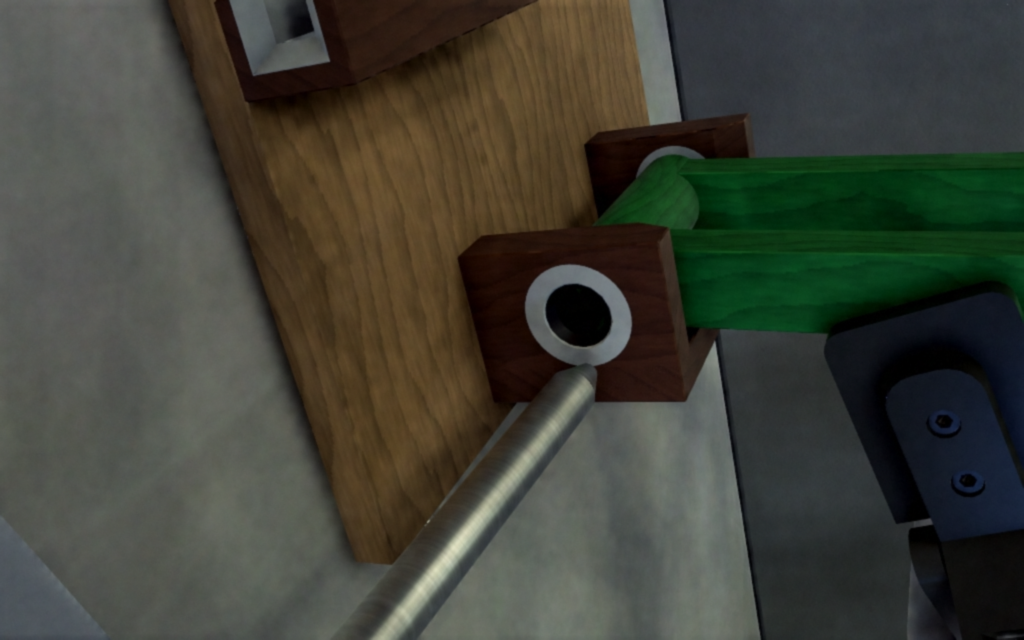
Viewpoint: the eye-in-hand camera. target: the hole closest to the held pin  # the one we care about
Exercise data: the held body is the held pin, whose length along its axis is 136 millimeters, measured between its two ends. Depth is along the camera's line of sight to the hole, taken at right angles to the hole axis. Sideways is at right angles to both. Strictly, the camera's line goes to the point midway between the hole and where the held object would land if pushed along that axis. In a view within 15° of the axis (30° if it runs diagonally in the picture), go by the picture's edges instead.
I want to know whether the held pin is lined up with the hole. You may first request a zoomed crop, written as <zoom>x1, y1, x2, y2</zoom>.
<zoom>510, 220, 770, 480</zoom>
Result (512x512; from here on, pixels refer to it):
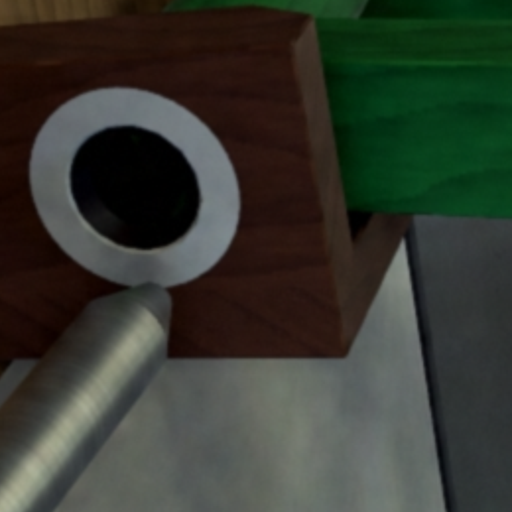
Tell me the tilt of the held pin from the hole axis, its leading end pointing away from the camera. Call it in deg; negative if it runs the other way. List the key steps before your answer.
Leading end at (155, 297)
20 mm back along its center line: (66, 408)
If it were straight, that would be at (81, 406)
The difference has a component of 10.3 px farther from the camera
At about 8.95 px/mm, that's 10.3 / 8.95 = 1.2 mm
Its back end leans asin(1.2 / 20) = 3° that way, so its leading end points closer to the camera
Final answer: -3
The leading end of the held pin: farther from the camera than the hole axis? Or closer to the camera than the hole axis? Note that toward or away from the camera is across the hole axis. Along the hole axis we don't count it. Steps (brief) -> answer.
Leading end at (155, 297), hole at (133, 188)
Gap along the axis ≈ 3.2 mm
Pushed straight in, it lands at (165, 282)
Its miss has a component of 57.6 px farther from the camera
Scale that way ≈ 8.71 px/mm
Offset = 57.6 / 8.71 = 6.6 mm
Final answer: farther
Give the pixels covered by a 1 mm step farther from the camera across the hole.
8.9
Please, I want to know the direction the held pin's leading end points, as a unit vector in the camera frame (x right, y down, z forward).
[0.45, -0.44, 0.78]
